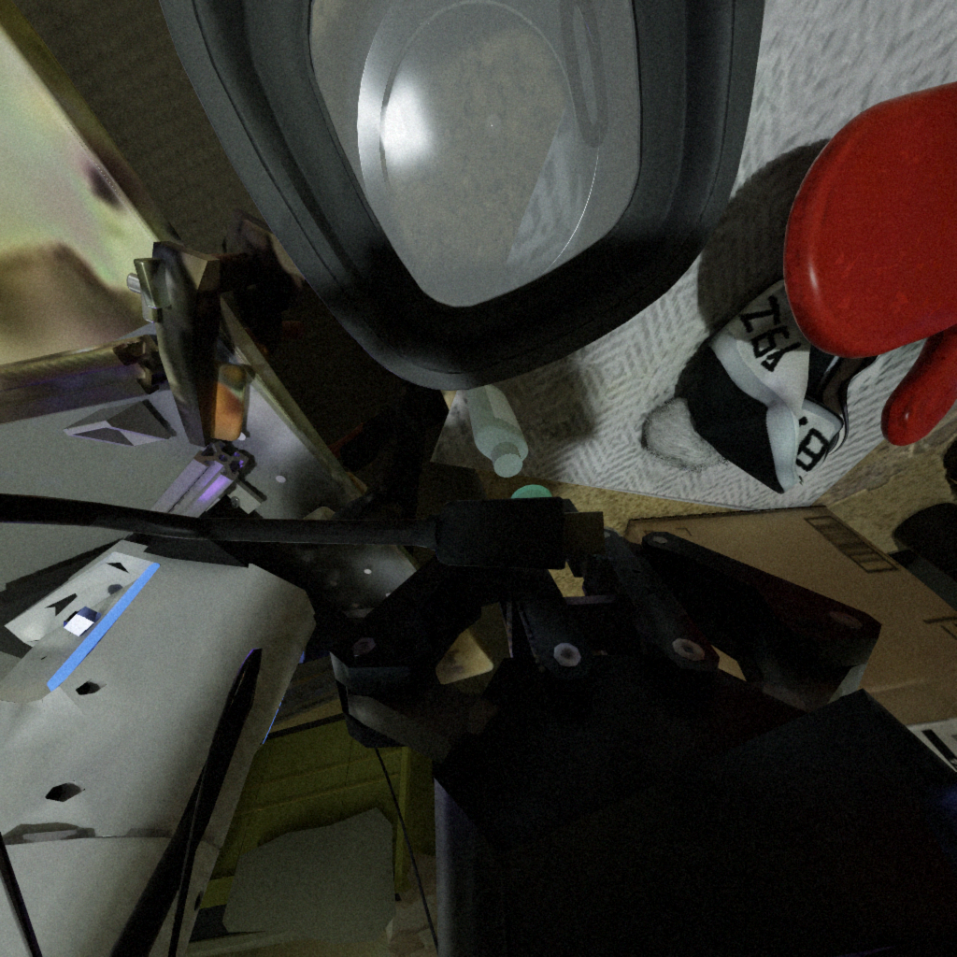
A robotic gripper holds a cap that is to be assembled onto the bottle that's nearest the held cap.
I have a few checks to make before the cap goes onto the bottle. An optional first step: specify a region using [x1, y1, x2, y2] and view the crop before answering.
[460, 430, 560, 530]
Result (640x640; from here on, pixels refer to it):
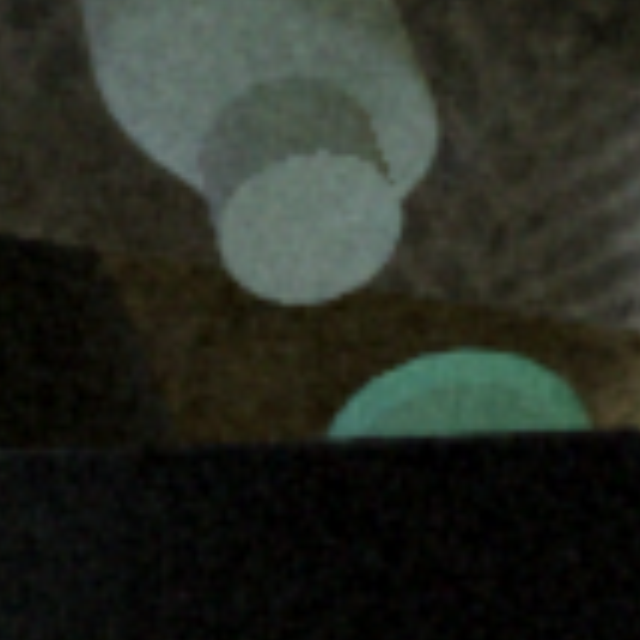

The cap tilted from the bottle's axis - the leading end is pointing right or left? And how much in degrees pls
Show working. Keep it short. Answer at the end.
Leading end at (454, 452)
10 mm back along its center line: (476, 537)
If it were straight, that would be at (483, 536)
The difference has a component of 7.2 px left
At about 12.71 px/mm, that's 7.2 / 12.71 = 0.6 mm
Its back end leans asin(0.6 / 10) = 3° that way, so its leading end points right
Answer: 3° right

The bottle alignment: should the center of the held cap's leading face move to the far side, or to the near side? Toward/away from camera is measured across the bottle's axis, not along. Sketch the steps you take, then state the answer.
Leading end at (454, 452), bottle at (310, 230)
Gap along the axis ≈ 32.3 mm
Pushed straight on, it lands at (375, 228)
Its miss has a component of 18.4 px to the far side
Scale that way ≈ 8.38 px/mm
Offset = 18.4 / 8.38 = 2.2 mm
Answer: Near side

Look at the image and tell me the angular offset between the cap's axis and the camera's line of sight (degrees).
43

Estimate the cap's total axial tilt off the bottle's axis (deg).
3
